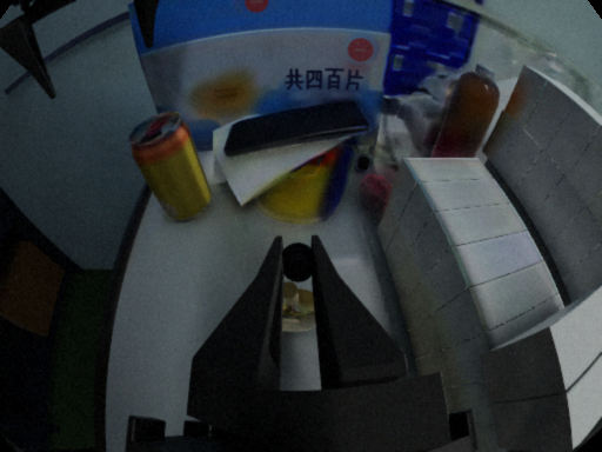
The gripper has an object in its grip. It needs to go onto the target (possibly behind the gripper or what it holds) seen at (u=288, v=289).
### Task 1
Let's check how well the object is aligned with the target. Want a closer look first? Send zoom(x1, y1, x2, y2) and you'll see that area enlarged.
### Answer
zoom(250, 240, 370, 360)
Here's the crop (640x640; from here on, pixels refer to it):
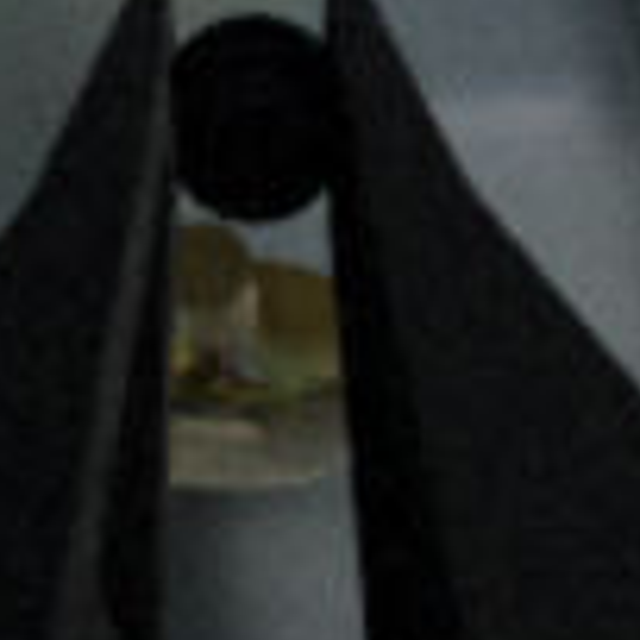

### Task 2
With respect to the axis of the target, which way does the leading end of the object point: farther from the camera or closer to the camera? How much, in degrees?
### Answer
12.2° closer

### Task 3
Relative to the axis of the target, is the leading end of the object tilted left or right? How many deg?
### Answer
1.8° left

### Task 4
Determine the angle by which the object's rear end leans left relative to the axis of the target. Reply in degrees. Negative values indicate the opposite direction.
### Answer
-1.8
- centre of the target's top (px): [202, 265]
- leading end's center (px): [255, 164]
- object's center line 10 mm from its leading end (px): [253, 95]
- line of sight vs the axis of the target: 22.3°
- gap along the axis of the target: 30.3 mm
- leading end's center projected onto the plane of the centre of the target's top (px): [262, 278]
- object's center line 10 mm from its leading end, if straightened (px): [252, 115]
